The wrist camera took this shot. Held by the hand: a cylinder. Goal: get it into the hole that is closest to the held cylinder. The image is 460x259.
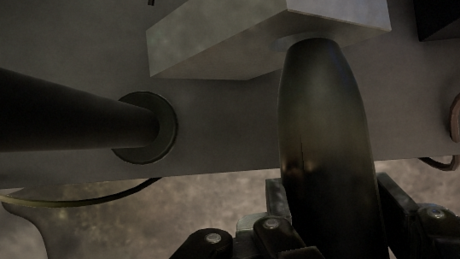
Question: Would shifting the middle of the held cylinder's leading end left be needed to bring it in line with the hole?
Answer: yes

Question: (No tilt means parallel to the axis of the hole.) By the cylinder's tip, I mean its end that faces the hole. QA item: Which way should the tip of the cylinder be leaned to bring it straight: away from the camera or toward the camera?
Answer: The tip should be leaned 15° toward the camera.

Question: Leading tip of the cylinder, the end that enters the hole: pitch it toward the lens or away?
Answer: Toward the lens

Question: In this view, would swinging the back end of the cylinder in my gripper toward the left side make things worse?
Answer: Yes

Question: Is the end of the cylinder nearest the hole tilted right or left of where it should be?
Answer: right

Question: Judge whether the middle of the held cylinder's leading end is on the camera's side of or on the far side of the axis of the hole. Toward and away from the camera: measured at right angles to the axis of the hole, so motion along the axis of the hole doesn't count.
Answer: camera's side

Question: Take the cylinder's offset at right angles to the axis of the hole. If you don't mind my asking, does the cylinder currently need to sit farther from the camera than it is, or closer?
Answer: farther

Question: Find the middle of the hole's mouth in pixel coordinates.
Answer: [301, 42]

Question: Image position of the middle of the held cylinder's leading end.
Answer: [312, 49]

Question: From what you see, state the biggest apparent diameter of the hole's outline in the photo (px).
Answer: 69 px

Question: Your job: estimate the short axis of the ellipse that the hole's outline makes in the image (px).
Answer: 17 px

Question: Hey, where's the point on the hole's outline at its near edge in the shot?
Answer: [299, 33]

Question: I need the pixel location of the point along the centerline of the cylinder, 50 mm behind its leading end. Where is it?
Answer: [324, 152]

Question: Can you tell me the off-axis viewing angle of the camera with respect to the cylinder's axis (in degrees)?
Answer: 62 degrees

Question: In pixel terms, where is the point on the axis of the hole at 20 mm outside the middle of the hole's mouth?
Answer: [306, 81]

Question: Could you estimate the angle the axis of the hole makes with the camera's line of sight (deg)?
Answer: 76 degrees

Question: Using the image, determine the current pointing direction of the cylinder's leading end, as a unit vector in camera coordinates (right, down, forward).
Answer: [-0.05, -0.94, 0.34]

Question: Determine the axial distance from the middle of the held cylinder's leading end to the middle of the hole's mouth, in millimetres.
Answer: 6.4 mm

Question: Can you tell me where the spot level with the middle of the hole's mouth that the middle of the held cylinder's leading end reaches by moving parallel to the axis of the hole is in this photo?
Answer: [310, 35]
